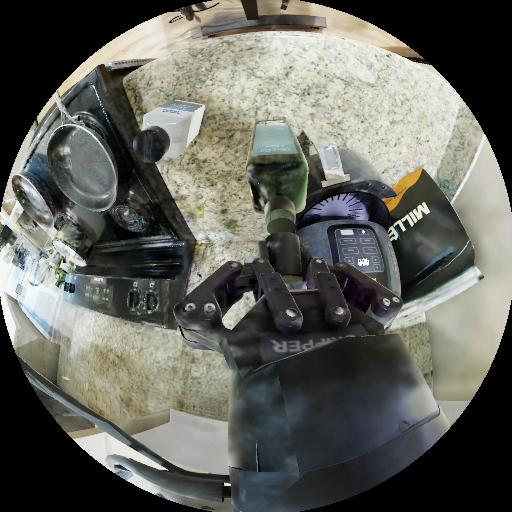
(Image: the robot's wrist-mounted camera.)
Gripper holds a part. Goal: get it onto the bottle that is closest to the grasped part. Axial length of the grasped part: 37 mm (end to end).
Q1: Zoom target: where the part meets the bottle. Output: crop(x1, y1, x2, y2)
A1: crop(210, 200, 330, 320)
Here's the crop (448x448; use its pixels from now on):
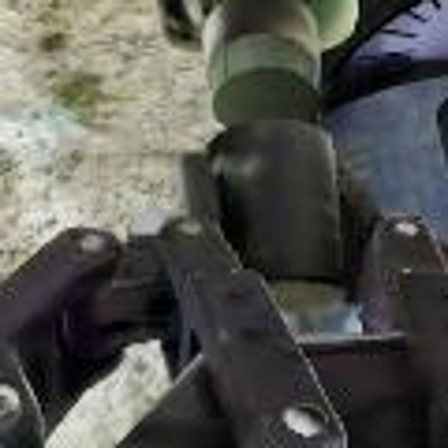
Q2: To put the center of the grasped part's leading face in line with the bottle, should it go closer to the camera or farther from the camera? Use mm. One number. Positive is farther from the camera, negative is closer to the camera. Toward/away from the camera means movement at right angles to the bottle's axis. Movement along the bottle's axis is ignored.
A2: -1.6
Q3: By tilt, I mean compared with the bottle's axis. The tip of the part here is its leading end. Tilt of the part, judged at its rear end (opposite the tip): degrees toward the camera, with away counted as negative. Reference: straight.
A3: -10.8°
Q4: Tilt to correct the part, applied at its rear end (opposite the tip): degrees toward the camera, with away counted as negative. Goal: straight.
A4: 10.8°
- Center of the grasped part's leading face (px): (269, 150)
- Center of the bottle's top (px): (265, 105)
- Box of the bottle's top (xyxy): [211, 66, 319, 139]
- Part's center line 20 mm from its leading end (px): (274, 226)
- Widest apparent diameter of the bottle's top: 108 px
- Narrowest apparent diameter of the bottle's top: 72 px
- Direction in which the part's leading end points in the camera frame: [0.00, -0.92, 0.38]
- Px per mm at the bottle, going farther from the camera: 2.6
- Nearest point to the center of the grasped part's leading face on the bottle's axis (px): (268, 146)
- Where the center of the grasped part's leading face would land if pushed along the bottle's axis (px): (266, 109)
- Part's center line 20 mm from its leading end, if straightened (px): (273, 219)
